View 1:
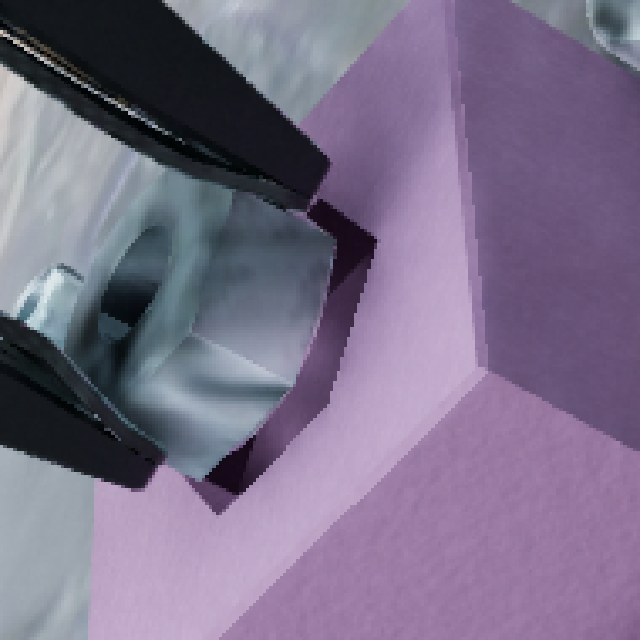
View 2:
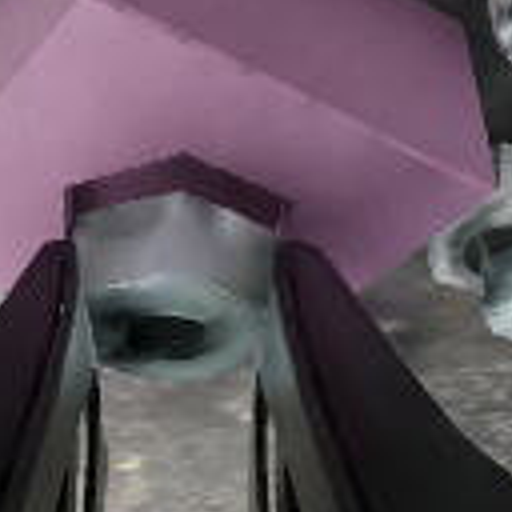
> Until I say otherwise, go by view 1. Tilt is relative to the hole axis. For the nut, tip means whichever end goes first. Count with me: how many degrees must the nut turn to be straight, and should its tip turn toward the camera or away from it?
2 degrees, toward the camera.
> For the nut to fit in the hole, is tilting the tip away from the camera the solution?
No
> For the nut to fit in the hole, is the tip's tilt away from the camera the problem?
Yes
